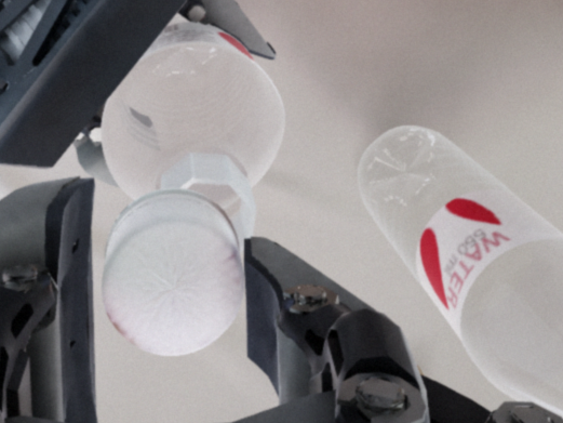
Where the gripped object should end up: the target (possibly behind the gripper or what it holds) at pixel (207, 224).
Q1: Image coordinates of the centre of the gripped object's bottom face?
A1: (172, 253)

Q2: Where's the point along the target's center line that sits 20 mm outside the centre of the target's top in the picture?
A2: (212, 268)

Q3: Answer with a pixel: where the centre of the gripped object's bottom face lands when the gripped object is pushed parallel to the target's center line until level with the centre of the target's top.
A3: (172, 232)

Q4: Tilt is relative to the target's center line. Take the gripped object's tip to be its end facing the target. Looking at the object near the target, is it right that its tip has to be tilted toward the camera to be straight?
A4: Yes

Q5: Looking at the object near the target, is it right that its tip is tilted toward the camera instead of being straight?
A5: No

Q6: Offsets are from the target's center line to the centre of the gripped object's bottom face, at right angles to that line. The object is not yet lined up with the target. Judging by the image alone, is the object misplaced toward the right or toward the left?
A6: Toward the left

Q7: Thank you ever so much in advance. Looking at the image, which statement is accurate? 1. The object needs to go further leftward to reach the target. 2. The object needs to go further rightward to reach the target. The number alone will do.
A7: 2

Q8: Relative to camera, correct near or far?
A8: Near

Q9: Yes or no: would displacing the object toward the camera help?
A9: Yes

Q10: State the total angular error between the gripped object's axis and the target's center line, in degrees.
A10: 8°
